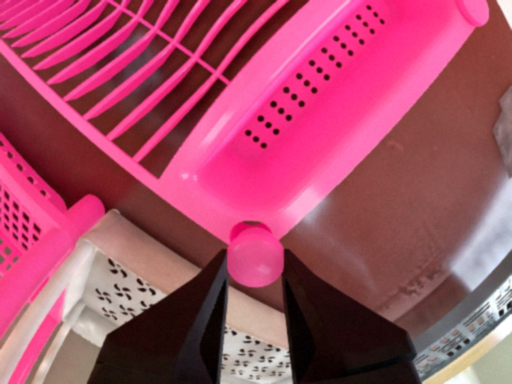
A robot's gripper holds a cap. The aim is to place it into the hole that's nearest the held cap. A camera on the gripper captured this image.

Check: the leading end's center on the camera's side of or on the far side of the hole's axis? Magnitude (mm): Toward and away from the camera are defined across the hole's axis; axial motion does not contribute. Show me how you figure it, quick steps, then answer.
Leading end at [255, 245], hole at [251, 237]
Gap along the axis ≈ 3.3 mm
Pushed straight in, it lands at [255, 242]
Its miss has a component of 4.0 px away from the camera
Scale that way ≈ 1.44 px/mm
Offset = 4.0 / 1.44 = 2.8 mm
=> 2.8 mm to the far side
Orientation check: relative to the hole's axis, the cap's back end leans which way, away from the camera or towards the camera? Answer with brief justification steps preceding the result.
If it were straight, the cap would be seen about 38° from end-on
It's seen about 28° from end-on
Its back end leans 38 - 28 = 10° towards the camera, so its leading end points away from the camera
=> towards
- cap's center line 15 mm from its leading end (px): [255, 259]
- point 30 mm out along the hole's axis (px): [249, 276]
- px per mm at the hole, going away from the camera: 1.5
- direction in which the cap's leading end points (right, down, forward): [-0.01, -0.25, 0.97]
